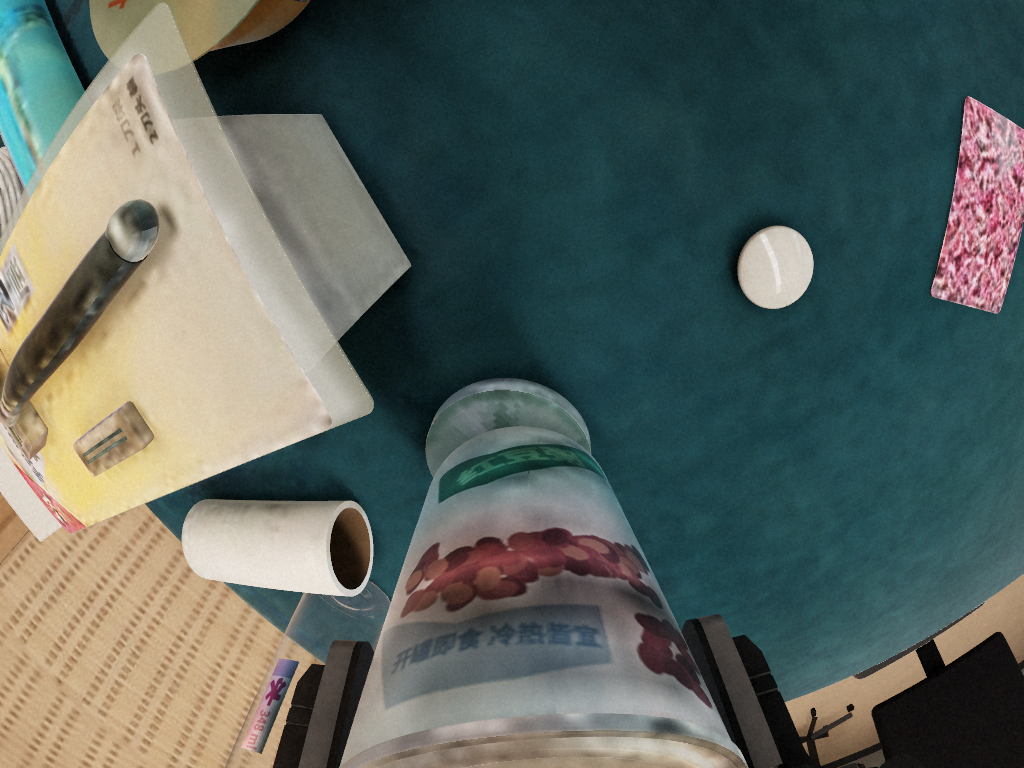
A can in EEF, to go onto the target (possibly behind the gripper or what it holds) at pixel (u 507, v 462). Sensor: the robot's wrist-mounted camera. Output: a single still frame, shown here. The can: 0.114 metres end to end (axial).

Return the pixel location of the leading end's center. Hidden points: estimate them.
(519, 515)

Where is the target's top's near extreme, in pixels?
(515, 389)

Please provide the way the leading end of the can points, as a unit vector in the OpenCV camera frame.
[-0.02, -0.21, 0.98]

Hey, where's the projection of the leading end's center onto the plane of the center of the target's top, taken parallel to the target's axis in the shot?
(525, 462)

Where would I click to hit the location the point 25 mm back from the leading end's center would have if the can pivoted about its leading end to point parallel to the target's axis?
(513, 572)

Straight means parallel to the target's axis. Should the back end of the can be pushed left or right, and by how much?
Left, 4.3°

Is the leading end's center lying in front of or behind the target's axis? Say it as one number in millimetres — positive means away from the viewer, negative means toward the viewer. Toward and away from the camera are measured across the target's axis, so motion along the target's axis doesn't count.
-1.2

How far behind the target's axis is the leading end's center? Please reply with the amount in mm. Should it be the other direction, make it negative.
-1.2

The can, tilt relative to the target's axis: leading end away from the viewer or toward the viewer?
away

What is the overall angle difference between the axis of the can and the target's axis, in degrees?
18.5
